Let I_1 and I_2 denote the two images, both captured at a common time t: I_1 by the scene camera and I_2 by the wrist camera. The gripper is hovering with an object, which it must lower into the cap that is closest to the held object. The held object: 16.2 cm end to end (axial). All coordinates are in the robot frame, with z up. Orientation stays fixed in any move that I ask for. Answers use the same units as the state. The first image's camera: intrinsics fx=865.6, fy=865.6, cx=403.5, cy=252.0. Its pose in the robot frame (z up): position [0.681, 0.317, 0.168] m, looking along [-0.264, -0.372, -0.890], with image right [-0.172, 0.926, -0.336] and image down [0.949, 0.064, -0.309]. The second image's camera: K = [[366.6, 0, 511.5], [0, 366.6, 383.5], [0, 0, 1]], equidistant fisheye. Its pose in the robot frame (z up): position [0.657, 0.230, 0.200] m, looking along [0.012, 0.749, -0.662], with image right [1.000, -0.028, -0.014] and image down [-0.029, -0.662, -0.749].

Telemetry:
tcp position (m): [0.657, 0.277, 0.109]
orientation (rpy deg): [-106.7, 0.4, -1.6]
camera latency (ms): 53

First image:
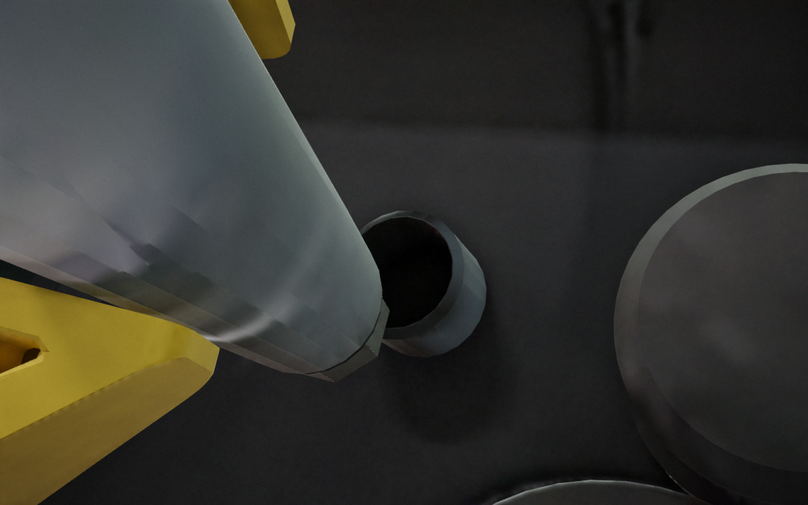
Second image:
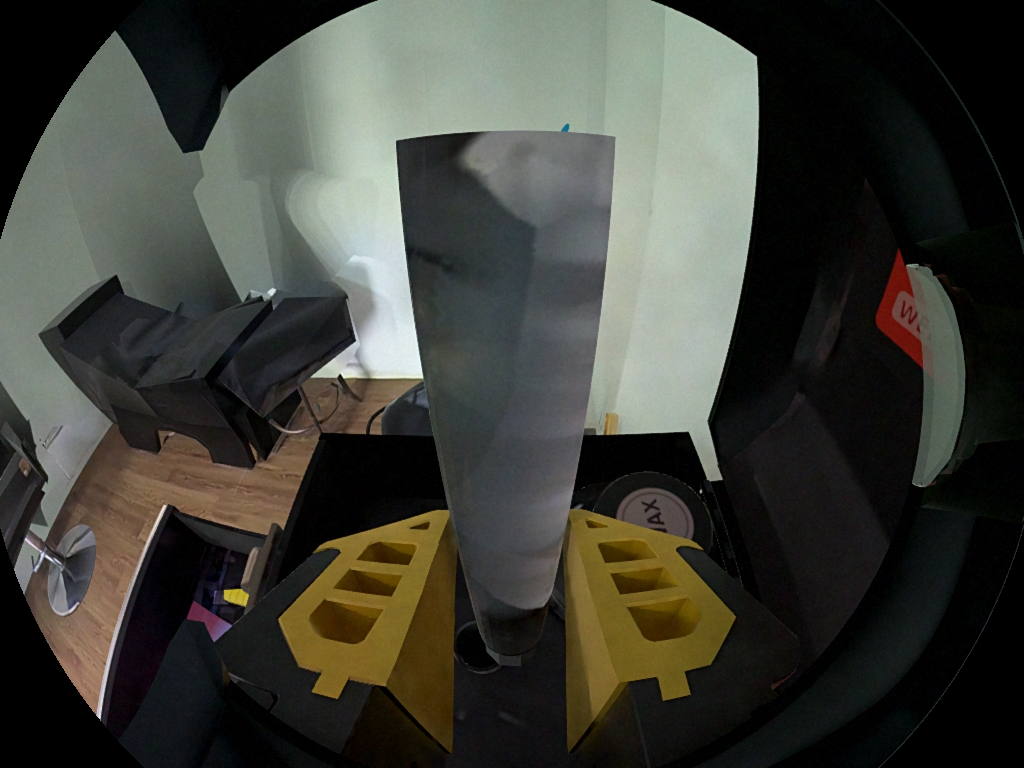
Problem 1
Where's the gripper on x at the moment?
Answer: 0.657
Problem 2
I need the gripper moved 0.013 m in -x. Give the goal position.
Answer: [0.644, 0.277, 0.109]
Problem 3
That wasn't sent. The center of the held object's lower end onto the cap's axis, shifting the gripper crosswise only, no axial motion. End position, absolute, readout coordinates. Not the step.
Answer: [0.642, 0.279, 0.109]
